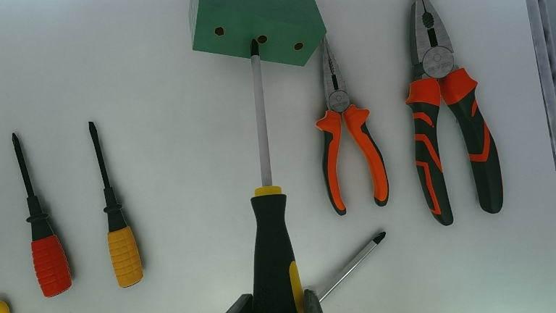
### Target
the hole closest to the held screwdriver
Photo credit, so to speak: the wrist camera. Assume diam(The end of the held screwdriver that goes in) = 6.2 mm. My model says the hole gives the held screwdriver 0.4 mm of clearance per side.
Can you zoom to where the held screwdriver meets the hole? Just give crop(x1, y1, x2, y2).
crop(210, 0, 310, 100)
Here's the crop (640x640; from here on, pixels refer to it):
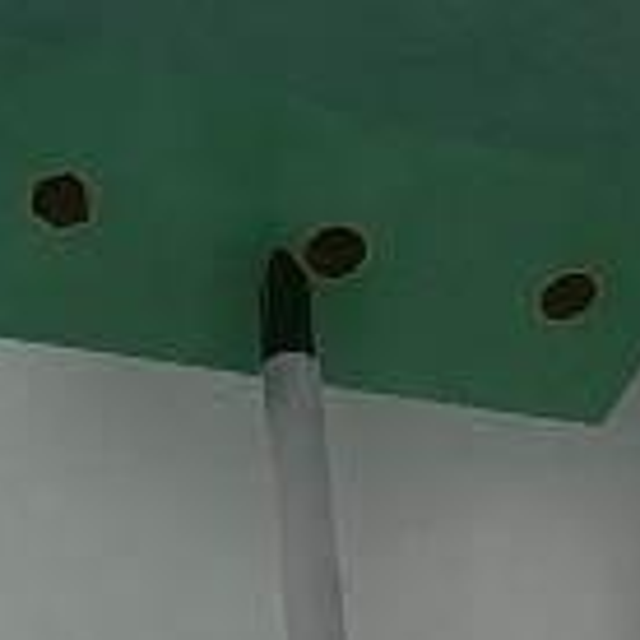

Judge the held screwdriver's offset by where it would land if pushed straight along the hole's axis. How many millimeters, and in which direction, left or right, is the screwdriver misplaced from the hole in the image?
6 mm, left

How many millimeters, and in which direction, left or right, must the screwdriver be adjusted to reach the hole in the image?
6 mm, right

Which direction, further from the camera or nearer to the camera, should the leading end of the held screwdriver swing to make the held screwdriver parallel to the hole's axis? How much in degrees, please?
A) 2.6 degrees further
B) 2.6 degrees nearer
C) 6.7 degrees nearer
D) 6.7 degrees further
D

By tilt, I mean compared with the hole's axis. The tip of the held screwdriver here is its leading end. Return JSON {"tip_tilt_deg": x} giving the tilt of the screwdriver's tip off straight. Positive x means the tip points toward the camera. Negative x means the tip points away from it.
{"tip_tilt_deg": 6.7}

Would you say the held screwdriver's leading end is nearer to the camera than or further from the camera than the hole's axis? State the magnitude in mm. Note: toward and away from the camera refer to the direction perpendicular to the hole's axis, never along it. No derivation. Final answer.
2 mm nearer

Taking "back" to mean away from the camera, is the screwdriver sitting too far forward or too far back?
too far forward

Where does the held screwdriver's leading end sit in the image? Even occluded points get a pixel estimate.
(279, 253)

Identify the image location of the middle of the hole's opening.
(335, 252)

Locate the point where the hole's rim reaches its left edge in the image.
(304, 261)

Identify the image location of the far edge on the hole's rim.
(340, 277)

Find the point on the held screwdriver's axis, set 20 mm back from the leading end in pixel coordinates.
(294, 416)

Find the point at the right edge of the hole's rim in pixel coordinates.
(366, 244)

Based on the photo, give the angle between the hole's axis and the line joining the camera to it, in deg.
43.8

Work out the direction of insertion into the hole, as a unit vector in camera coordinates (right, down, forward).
[-0.21, -0.91, 0.35]

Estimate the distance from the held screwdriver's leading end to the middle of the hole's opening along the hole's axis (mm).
1

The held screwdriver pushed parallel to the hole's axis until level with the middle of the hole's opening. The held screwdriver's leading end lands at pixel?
(278, 249)

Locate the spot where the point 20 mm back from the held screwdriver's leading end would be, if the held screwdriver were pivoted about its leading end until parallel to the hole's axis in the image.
(313, 397)
